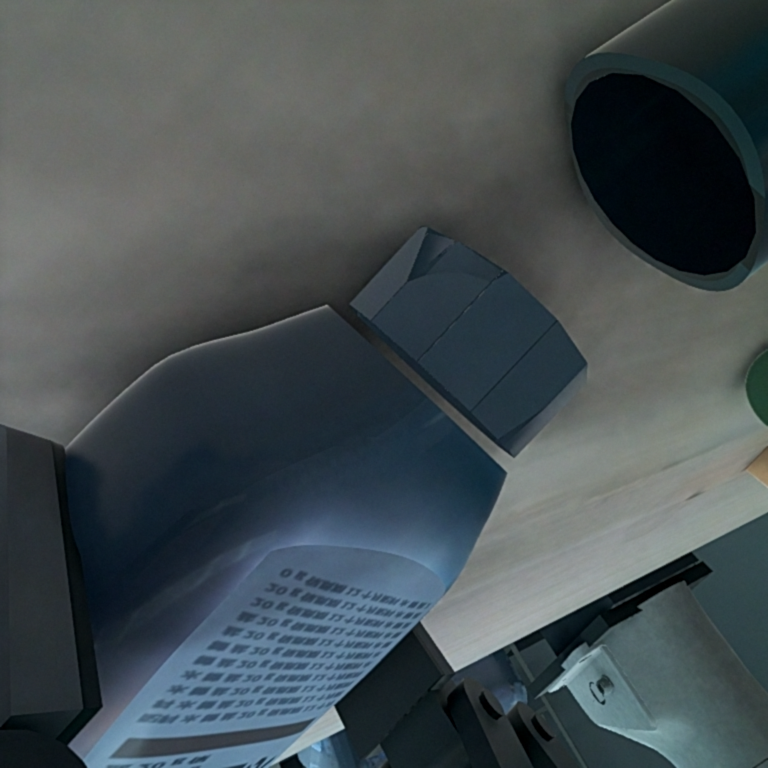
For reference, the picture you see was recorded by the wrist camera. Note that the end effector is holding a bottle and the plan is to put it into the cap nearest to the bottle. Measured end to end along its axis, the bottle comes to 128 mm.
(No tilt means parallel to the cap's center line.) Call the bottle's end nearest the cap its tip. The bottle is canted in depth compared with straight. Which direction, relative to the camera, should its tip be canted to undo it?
Toward the camera
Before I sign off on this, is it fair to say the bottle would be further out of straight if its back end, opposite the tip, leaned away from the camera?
No
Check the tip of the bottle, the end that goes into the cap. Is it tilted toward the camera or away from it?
Away from it
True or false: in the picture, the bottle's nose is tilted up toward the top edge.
True
